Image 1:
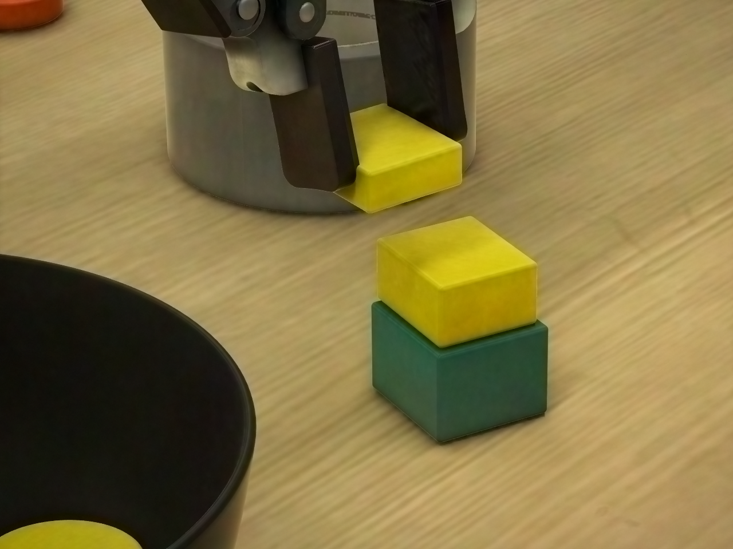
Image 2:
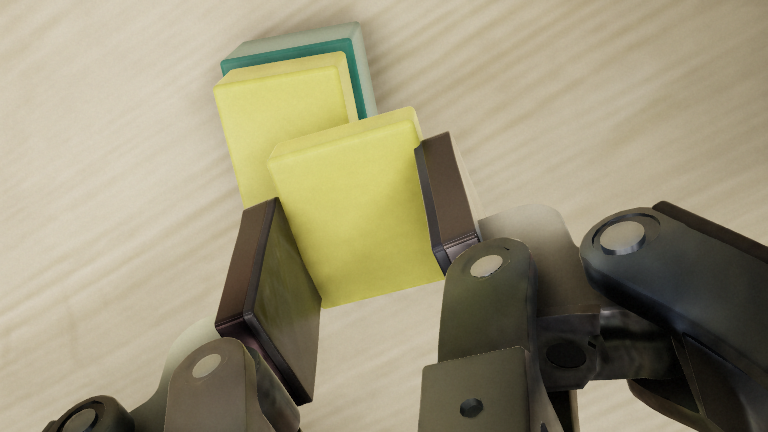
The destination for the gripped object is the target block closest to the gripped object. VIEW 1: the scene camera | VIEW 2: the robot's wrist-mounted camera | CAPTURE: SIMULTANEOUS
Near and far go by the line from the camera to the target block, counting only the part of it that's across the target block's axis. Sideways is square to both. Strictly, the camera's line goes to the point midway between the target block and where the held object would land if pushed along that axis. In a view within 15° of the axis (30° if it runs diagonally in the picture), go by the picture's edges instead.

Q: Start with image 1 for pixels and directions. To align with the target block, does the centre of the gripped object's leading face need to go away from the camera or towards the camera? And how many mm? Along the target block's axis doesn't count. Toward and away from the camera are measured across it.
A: away, 2.9 mm
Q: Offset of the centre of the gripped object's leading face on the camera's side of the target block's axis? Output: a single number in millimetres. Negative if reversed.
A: +2.9
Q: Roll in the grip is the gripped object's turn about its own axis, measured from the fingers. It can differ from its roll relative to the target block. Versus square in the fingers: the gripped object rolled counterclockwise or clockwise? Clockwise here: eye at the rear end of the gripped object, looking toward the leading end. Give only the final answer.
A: clockwise
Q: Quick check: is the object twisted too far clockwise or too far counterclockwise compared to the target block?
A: counterclockwise
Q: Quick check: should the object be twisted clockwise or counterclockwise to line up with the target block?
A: clockwise
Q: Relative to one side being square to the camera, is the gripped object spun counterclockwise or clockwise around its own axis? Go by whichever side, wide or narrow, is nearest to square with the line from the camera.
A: counterclockwise
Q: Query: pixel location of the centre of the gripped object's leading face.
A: [377, 177]
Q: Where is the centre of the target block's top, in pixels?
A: [456, 249]
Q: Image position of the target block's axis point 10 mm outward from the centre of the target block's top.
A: [456, 213]
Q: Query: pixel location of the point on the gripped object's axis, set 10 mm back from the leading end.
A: [376, 140]
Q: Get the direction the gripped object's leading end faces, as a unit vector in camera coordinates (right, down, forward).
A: [0.02, 0.89, 0.45]
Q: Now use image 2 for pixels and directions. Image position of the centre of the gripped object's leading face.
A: [368, 199]
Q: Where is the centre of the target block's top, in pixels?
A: [289, 147]
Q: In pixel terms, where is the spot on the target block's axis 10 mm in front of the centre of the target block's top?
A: [281, 162]
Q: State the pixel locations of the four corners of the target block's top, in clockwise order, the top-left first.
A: [209, 86], [337, 64], [366, 205], [246, 223]
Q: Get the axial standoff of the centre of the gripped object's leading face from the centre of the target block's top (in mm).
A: 21.0 mm
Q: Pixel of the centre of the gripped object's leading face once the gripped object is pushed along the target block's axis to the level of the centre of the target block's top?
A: [375, 164]
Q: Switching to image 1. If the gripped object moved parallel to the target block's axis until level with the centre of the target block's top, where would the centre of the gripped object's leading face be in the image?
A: [378, 255]
